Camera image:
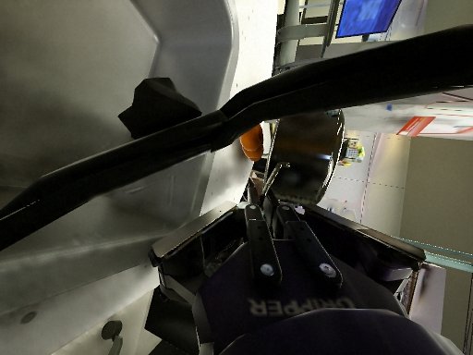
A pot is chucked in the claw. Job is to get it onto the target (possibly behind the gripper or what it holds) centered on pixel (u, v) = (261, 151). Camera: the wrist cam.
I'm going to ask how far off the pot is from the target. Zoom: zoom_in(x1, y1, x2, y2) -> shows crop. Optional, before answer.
zoom_in(190, 50, 380, 240)
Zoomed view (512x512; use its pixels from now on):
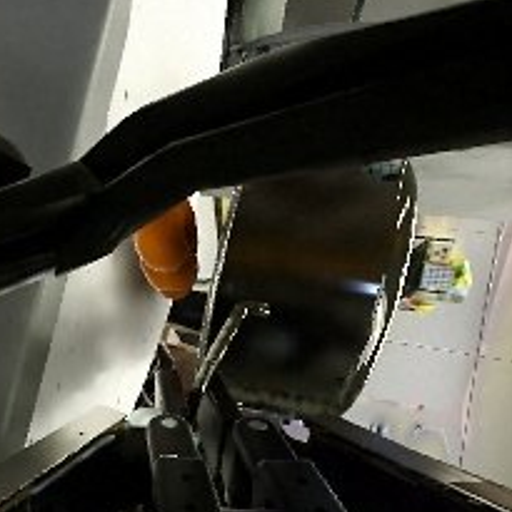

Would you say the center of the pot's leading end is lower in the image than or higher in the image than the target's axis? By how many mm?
2.2 mm higher

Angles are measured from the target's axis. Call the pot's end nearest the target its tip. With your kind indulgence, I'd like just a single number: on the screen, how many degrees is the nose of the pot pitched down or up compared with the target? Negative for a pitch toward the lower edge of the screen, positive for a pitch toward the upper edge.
+3°

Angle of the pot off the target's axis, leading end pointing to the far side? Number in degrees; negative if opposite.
-1

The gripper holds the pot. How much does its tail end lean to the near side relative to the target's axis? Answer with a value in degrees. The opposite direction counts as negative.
-1

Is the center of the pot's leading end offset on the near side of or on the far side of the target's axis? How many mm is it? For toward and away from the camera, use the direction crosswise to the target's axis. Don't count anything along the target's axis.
Hard to tell from this view: somewhere between 15.0 mm to the near side and 11.0 mm to the far side. I'd look again from closer, or from another side.

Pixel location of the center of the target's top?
(193, 271)

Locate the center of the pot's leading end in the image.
(231, 272)

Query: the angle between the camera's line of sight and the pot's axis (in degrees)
85

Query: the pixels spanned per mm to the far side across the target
0.4

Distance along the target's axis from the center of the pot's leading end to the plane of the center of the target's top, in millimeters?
17.4 mm

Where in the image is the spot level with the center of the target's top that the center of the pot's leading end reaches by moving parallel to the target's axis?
(195, 267)
